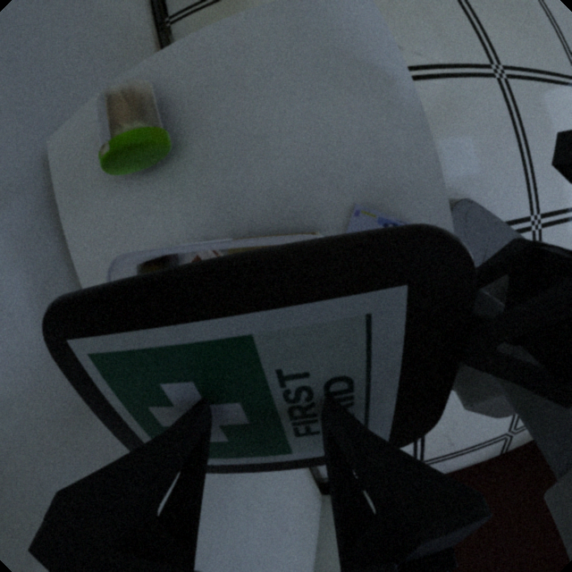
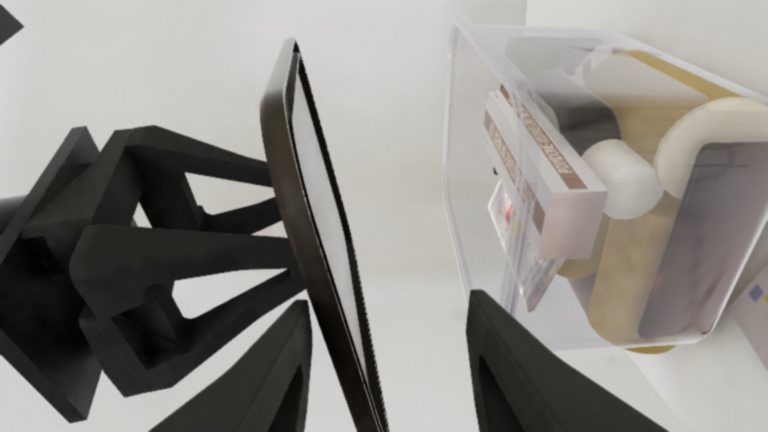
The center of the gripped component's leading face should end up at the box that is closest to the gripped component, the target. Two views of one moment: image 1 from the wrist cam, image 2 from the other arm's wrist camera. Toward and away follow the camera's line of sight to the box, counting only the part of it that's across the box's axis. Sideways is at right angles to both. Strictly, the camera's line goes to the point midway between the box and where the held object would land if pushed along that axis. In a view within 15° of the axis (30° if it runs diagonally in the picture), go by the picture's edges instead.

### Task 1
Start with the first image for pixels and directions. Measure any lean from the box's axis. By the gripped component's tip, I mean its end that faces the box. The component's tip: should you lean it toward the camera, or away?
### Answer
away
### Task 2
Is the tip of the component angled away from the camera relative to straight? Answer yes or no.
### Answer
no
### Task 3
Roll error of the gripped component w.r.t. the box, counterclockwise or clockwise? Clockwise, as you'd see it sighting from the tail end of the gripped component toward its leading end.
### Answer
counterclockwise
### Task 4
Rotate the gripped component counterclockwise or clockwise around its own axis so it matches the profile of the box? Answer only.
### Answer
clockwise
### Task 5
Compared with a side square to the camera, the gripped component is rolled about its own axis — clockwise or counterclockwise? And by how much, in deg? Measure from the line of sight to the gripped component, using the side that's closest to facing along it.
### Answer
counterclockwise, 16°
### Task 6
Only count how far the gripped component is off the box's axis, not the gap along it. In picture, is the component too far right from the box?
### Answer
Yes
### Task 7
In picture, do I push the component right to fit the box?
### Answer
No
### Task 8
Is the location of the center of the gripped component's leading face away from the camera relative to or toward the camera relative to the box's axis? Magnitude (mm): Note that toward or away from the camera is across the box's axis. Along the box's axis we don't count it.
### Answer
toward, 28.6 mm
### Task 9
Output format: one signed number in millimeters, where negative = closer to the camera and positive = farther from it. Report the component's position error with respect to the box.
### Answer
-28.6
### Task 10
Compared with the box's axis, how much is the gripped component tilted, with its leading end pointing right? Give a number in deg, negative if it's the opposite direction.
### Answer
-13
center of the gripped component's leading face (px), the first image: (255, 399)
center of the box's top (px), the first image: (214, 337)
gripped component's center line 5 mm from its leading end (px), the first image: (254, 408)
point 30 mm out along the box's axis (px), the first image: (196, 361)
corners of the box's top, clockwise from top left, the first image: (98, 257), (351, 232), (350, 411), (141, 394)
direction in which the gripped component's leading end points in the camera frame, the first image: [-0.04, -0.45, 0.89]
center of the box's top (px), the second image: (464, 167)
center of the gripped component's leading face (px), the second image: (335, 209)
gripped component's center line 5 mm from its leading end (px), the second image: (324, 212)
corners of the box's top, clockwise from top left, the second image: (449, 7), (531, 103), (486, 399), (440, 191)
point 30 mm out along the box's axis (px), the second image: (406, 169)
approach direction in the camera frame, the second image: [1.00, -0.02, -0.01]
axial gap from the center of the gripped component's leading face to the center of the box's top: 62.7 mm
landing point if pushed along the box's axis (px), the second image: (481, 206)
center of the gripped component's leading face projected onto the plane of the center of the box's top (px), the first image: (279, 333)
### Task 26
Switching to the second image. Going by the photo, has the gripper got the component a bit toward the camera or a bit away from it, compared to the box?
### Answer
A bit toward the camera, 41.4 mm.
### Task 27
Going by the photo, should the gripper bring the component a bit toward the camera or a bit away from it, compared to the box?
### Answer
A bit away from the camera, 41.4 mm.
